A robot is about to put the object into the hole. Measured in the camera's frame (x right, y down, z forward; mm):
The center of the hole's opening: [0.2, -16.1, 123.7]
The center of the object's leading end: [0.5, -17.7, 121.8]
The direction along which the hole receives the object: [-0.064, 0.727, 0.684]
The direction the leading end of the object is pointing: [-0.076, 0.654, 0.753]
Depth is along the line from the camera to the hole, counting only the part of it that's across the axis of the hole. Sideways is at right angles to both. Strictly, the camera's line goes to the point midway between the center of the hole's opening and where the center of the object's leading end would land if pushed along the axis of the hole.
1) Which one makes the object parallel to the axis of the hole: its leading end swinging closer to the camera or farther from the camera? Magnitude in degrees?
6° closer

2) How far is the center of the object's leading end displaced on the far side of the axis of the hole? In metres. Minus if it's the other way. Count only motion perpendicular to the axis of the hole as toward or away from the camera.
0.000

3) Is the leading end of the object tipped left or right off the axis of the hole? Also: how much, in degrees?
1° left

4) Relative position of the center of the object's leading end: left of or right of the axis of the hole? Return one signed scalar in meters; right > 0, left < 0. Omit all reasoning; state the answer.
0.000
